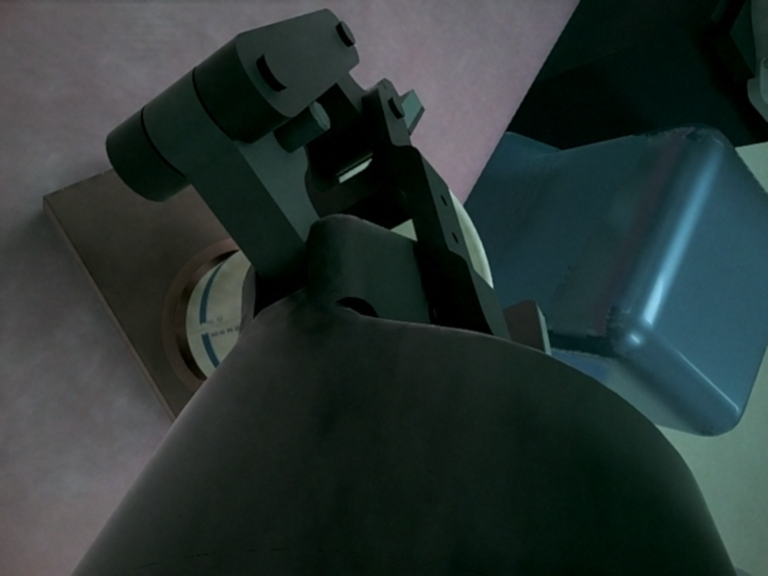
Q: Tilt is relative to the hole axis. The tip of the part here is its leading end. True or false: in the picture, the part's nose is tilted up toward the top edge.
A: False

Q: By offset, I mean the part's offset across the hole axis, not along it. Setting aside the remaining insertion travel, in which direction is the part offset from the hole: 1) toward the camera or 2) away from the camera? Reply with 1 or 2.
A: 1

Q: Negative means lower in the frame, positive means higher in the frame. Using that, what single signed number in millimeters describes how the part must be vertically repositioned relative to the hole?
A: +1.8 mm

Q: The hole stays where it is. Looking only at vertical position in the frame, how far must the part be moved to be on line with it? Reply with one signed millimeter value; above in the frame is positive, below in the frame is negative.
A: +1.8 mm

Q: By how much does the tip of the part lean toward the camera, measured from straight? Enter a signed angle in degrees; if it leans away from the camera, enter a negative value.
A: 12°

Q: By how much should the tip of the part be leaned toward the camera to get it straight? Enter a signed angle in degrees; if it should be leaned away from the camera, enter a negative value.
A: -12°
